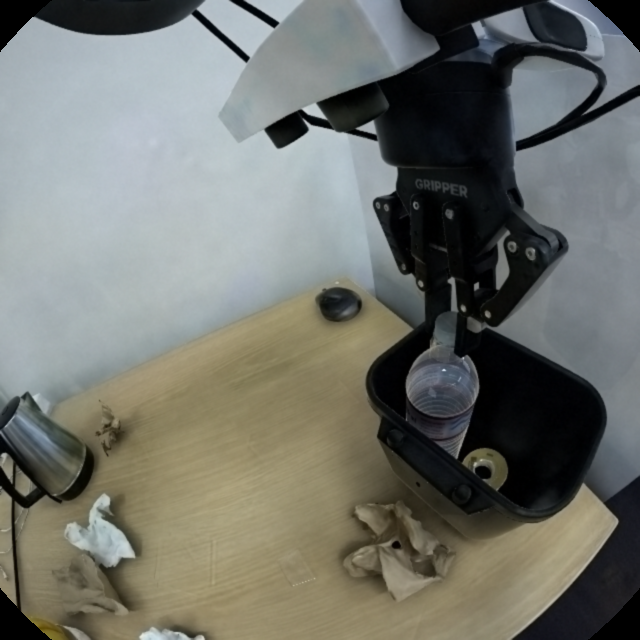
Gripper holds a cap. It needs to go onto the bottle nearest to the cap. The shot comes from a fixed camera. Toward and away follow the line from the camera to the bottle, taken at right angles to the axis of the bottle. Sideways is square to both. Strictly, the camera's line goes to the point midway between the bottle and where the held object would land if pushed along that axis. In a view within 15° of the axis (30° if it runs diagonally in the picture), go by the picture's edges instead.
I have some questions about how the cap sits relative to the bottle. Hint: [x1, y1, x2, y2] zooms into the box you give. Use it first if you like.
[420, 300, 520, 400]
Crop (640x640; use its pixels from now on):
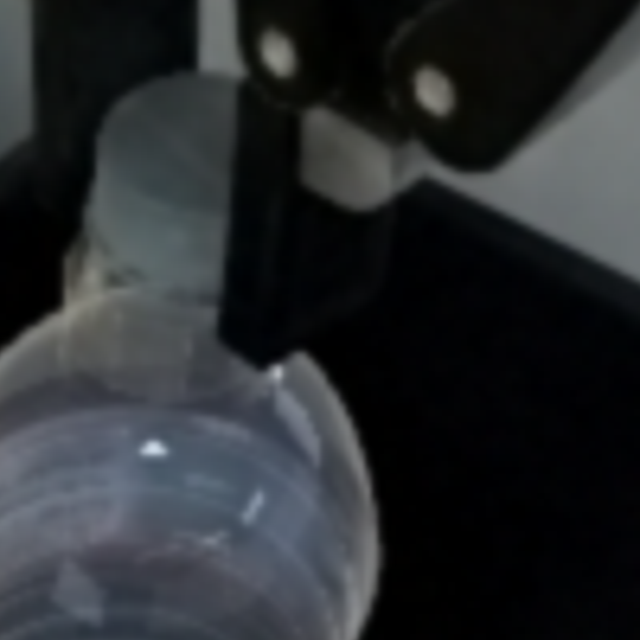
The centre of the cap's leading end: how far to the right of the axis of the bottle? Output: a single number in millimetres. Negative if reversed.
3.7
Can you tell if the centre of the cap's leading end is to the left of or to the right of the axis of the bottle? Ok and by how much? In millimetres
3.7 mm right
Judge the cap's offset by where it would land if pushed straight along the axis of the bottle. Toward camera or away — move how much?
5.2 mm toward the camera.
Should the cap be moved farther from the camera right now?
No
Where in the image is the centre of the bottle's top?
(172, 268)
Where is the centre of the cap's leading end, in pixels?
(208, 222)
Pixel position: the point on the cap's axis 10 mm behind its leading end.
(214, 154)
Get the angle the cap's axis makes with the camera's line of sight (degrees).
50
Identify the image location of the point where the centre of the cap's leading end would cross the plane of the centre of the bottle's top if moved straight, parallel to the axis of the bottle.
(206, 241)
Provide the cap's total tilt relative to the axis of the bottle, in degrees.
0
